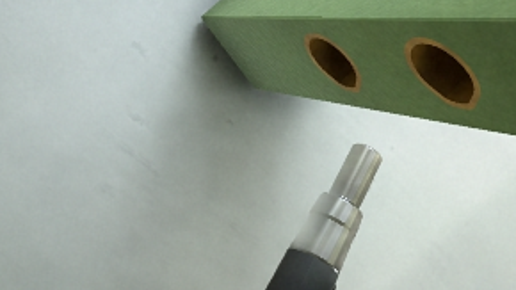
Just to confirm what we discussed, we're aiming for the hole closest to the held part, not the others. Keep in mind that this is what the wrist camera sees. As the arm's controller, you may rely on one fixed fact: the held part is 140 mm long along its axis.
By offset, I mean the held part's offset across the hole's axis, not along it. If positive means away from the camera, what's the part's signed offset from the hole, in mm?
-2.0 mm
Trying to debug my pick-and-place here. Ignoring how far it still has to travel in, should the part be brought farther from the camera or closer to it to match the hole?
Farther
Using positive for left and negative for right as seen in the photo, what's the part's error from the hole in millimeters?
+0.9 mm
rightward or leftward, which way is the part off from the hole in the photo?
leftward
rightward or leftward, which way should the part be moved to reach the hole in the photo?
rightward
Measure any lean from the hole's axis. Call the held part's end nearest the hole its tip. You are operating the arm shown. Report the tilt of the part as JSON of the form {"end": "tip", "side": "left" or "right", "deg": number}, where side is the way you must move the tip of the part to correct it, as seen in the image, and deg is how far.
{"end": "tip", "side": "right", "deg": 14}
